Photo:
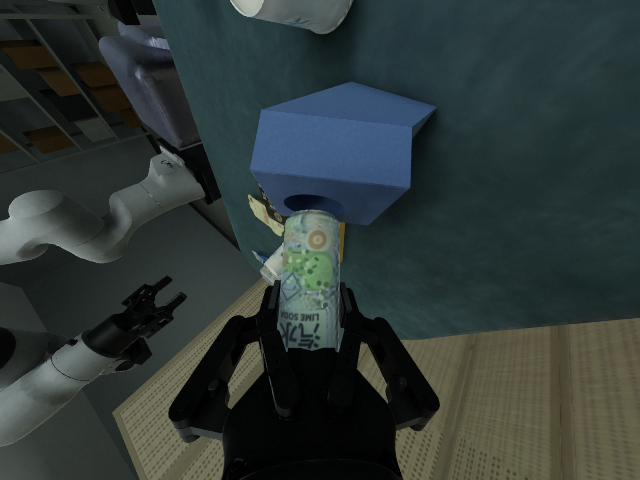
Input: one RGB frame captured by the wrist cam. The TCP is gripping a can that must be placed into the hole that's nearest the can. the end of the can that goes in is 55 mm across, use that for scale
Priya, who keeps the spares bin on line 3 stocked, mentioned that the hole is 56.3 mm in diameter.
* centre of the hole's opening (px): (314, 207)
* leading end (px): (313, 216)
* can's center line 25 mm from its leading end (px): (312, 240)
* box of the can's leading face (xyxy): [291, 208, 334, 223]
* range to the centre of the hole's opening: 17.6 cm
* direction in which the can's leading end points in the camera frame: [0.03, -0.98, 0.21]
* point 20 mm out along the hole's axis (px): (311, 228)
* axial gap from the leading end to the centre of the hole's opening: 4.2 mm
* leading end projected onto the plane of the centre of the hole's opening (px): (313, 213)

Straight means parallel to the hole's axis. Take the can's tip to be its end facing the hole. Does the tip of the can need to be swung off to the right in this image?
Yes.

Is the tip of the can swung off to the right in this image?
No.

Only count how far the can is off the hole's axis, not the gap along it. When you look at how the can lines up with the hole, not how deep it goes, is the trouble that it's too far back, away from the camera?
Yes

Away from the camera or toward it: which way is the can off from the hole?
away

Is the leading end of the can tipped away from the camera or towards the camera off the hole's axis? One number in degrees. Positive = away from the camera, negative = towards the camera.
2.2
